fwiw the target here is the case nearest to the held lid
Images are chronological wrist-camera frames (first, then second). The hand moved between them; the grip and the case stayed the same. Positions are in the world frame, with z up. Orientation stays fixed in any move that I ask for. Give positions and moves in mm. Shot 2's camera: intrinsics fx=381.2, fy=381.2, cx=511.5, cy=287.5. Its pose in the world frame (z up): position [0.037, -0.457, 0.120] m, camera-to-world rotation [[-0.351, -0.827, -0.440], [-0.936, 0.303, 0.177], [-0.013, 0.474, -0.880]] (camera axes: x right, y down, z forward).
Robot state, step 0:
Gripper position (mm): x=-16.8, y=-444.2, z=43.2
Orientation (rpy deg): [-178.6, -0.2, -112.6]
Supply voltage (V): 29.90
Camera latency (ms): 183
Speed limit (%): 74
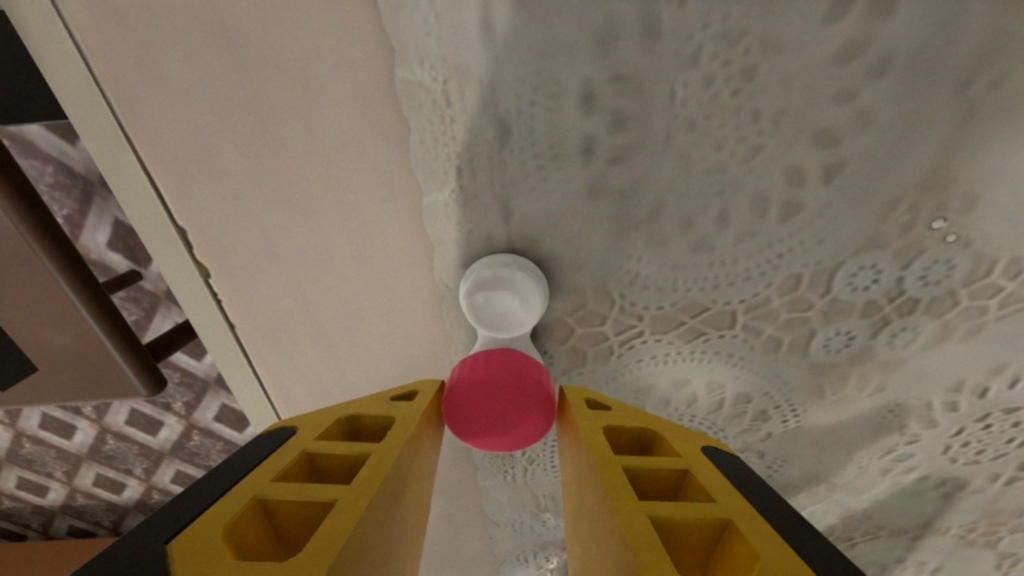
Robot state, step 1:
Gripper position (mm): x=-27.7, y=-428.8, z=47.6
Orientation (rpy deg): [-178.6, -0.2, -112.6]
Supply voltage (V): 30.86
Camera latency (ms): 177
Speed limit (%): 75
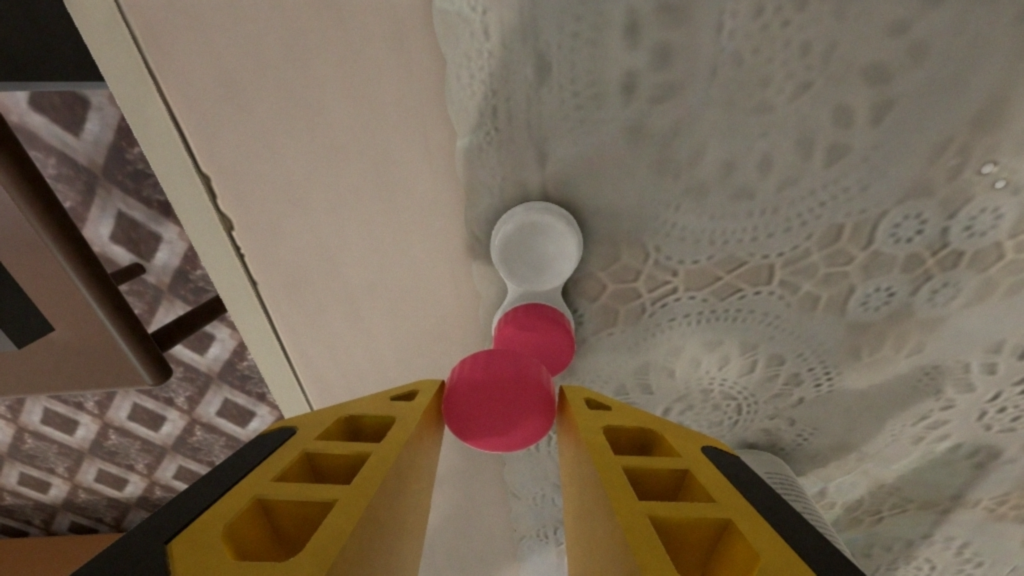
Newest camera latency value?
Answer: 177 ms

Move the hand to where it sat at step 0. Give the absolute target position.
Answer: x=-16.8, y=-444.2, z=43.2

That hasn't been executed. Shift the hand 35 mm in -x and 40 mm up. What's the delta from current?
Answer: x=-35.0, y=0.0, z=40.0
